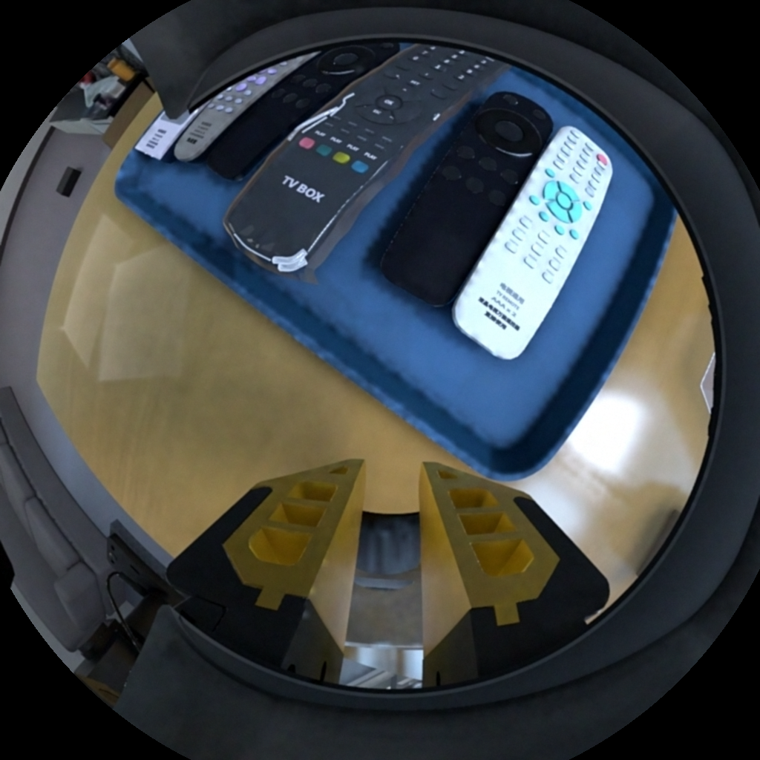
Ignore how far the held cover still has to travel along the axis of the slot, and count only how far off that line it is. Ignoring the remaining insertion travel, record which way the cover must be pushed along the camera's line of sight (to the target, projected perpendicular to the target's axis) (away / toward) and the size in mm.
Toward, 2 mm
